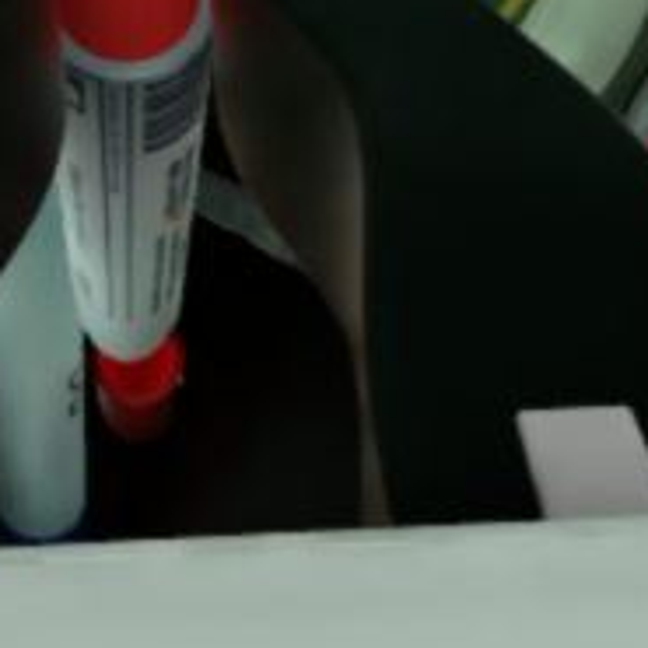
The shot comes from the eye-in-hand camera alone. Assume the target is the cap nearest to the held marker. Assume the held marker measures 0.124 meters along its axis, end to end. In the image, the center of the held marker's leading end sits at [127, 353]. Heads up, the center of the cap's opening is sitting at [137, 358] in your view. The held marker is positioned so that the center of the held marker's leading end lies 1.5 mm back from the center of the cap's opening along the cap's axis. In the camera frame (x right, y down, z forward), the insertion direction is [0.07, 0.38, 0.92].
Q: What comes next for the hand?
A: It's lined up and straight, so push it straight in.
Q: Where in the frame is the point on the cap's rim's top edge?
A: [136, 320]
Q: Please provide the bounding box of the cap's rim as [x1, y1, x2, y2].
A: [99, 321, 175, 395]
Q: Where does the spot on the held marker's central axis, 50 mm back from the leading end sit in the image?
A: [127, 253]
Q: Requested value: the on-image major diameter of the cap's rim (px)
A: 77 px
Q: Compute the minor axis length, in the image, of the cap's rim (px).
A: 74 px
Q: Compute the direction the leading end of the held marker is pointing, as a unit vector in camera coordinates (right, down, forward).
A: [0.06, 0.38, 0.92]
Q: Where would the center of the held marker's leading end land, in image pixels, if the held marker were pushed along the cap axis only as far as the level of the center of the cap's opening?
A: [127, 355]
